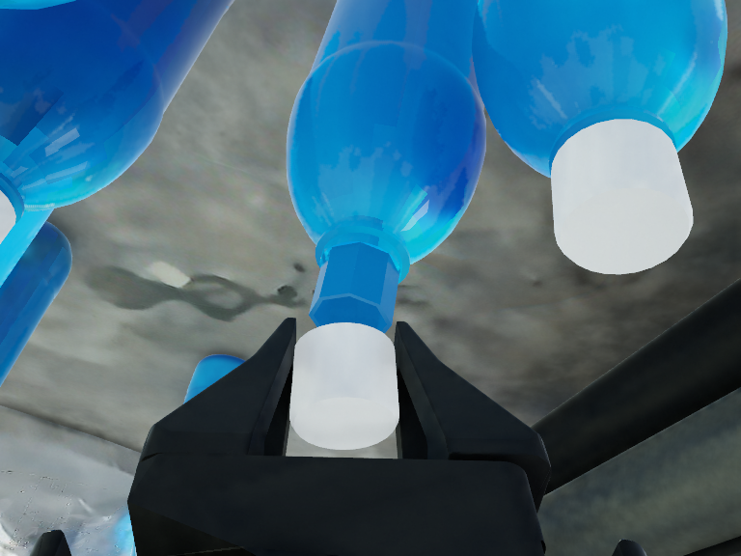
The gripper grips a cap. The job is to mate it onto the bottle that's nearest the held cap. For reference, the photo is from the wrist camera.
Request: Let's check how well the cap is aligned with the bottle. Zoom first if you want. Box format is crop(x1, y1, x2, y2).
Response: crop(220, 260, 410, 450)
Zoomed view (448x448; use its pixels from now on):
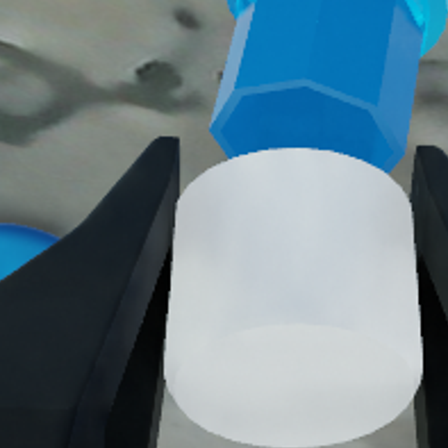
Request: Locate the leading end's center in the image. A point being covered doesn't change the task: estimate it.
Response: (293, 223)
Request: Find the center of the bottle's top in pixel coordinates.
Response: (306, 141)
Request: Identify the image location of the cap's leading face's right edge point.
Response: (411, 230)
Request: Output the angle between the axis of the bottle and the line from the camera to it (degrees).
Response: 53 deg
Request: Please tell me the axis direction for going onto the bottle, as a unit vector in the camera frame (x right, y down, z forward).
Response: [0.14, -0.75, 0.65]
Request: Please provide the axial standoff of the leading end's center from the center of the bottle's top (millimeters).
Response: 8.3 mm
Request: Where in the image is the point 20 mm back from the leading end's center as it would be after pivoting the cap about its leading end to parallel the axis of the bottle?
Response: (265, 360)
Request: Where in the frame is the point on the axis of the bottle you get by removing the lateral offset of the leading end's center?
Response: (295, 194)
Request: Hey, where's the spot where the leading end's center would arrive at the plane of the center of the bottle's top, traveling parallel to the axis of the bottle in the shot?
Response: (303, 171)
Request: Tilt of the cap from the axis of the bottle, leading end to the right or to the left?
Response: left
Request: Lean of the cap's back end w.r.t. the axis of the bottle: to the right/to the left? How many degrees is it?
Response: right, 10 deg
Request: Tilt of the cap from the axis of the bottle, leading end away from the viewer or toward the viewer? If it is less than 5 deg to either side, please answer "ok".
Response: ok
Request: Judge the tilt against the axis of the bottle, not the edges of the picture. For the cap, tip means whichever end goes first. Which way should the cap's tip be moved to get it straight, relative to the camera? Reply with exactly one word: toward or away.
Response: toward
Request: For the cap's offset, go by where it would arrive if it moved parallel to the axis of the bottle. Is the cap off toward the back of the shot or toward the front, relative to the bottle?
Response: Toward the back
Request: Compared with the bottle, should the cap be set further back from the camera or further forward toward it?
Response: Further forward
